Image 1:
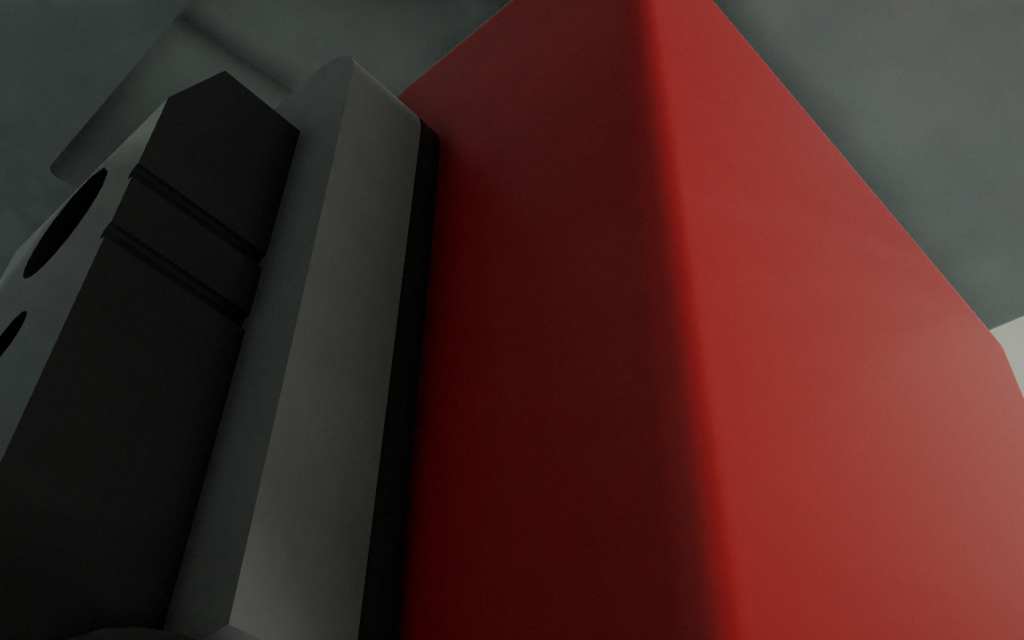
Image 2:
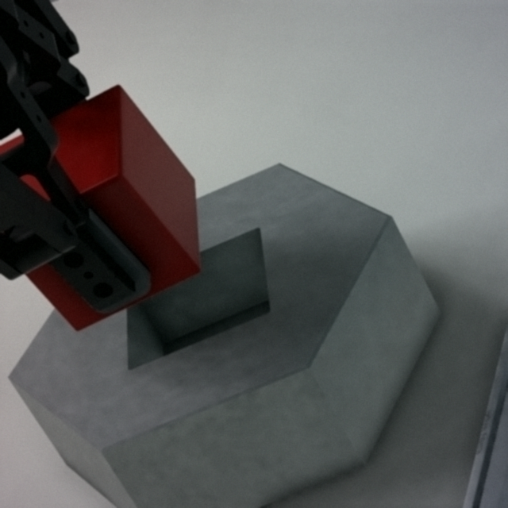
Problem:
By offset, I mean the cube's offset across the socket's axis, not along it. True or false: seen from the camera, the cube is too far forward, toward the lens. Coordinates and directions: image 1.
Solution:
True

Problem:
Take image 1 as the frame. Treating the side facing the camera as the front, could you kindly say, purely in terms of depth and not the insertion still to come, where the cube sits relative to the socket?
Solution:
In front of it

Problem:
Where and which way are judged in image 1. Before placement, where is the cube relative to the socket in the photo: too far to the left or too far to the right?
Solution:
It's too far to the right.

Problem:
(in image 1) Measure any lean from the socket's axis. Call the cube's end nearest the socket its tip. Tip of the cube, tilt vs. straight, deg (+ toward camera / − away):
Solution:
-9.0°

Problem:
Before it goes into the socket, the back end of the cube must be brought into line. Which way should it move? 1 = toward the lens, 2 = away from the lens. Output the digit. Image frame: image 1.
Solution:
2

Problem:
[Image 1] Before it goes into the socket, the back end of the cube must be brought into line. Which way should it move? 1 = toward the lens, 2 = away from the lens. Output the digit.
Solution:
2

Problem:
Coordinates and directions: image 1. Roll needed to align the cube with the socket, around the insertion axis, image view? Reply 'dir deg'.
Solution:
ccw 3.7

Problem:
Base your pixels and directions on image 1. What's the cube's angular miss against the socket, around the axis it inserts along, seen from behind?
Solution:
3.7 degrees clockwise
